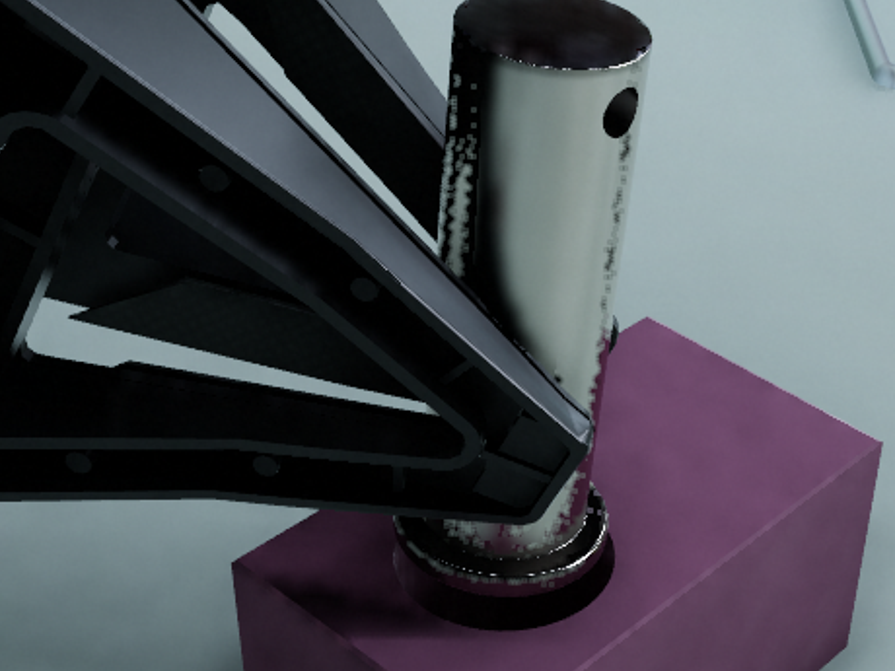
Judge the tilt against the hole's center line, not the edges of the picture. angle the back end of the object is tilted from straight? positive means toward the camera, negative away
-2°

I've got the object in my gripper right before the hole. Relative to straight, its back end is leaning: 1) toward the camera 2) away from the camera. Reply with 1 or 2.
2

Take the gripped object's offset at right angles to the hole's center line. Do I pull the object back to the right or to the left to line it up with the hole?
right

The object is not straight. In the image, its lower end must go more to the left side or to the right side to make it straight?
right

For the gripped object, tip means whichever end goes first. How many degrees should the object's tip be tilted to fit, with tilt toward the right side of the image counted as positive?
4°

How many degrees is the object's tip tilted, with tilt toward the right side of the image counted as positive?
-4°
